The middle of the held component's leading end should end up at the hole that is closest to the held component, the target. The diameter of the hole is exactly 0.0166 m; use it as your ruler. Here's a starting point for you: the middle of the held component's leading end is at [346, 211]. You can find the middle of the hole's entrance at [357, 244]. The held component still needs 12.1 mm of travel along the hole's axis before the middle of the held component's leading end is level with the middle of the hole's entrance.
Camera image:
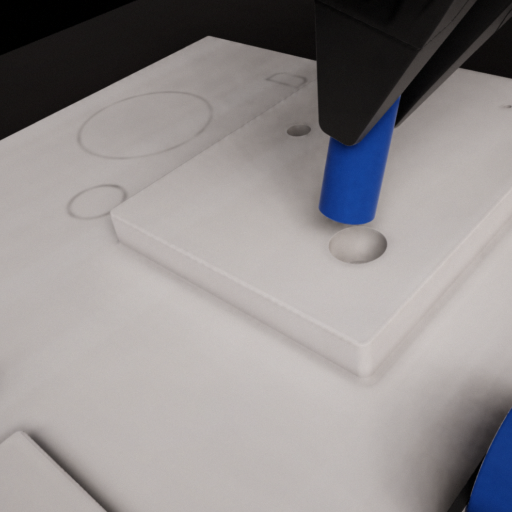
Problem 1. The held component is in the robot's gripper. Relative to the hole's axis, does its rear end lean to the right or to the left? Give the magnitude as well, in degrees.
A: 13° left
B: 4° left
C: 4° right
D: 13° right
D
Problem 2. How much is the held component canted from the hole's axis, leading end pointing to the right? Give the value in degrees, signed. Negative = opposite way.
-13
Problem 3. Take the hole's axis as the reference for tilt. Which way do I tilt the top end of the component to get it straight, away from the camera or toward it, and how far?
Toward the camera, 10 degrees
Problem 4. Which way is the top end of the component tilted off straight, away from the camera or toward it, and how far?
Away from the camera, 10 degrees
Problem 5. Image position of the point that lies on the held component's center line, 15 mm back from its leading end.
[355, 163]
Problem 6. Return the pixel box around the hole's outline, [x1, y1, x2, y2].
[329, 226, 386, 262]
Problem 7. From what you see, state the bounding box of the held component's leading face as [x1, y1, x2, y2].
[318, 198, 374, 225]
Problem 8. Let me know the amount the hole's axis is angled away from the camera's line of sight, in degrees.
51
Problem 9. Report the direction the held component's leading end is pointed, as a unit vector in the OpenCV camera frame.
[-0.12, 0.89, 0.45]
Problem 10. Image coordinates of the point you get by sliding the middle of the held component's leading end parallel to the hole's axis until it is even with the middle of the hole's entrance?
[348, 245]
